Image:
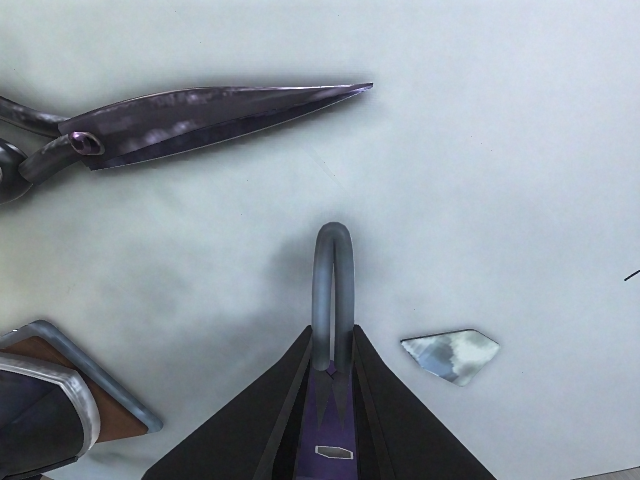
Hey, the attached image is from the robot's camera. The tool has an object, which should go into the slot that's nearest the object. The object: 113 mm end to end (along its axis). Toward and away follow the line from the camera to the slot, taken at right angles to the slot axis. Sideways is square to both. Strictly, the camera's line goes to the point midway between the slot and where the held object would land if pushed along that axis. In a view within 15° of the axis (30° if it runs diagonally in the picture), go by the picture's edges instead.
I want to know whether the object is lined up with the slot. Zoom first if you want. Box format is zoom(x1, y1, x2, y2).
zoom(280, 330, 430, 480)
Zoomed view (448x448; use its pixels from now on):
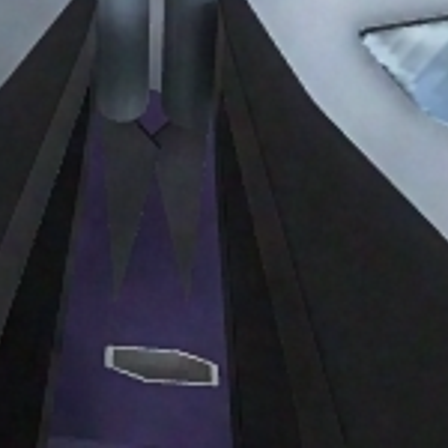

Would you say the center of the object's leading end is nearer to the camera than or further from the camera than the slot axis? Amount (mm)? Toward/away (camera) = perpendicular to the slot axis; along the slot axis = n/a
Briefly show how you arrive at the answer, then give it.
Leading end at [152, 304], slot at [162, 365]
Gap along the axis ≈ 4.7 mm
Pushed straight in, it lands at [145, 317]
Its miss has a component of 22.0 px further from the camera
Scale that way ≈ 6.18 px/mm
Offset = 22.0 / 6.18 = 3.6 mm
Final answer: 3.6 mm further

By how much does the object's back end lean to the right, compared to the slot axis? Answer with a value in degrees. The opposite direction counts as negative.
-19

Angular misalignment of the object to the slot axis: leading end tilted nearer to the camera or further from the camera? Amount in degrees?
3° nearer

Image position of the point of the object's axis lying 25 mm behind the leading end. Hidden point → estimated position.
[153, 187]

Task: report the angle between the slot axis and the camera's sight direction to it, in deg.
27

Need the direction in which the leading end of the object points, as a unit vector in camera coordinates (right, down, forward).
[0.00, 0.98, 0.21]

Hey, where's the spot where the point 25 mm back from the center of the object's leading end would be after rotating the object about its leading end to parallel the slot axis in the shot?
[192, 225]
